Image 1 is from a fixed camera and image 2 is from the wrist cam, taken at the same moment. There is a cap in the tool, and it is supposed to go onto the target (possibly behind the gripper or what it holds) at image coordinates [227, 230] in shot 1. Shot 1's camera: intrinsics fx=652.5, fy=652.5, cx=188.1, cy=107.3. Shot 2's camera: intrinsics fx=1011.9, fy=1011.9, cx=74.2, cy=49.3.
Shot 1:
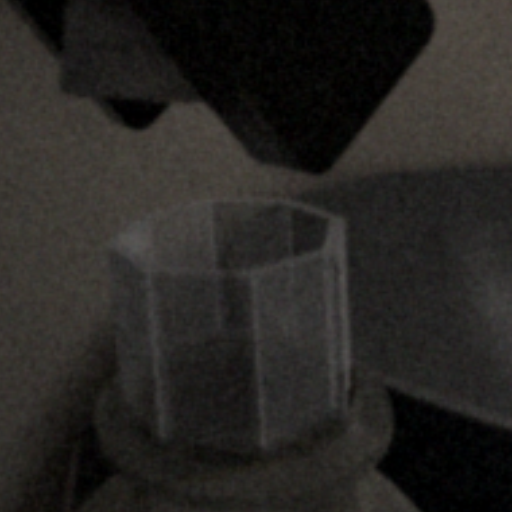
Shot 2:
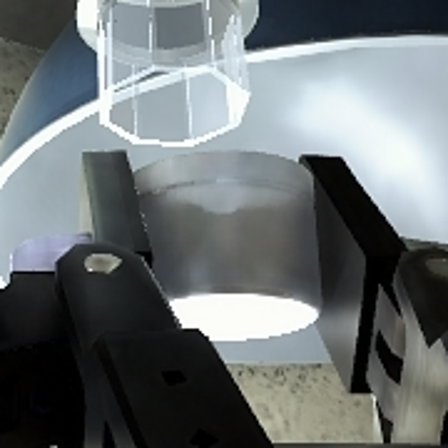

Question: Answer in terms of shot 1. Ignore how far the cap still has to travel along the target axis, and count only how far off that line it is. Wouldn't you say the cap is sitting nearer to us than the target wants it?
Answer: No
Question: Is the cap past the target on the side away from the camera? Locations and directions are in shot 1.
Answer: Yes
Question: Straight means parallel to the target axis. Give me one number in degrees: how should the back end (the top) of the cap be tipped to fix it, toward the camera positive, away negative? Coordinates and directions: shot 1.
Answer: +4°
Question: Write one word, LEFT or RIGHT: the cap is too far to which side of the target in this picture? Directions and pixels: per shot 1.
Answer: LEFT
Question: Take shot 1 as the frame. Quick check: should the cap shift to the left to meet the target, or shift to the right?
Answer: It should shift to the right.
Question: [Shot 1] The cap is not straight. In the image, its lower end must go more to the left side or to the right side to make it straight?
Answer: right
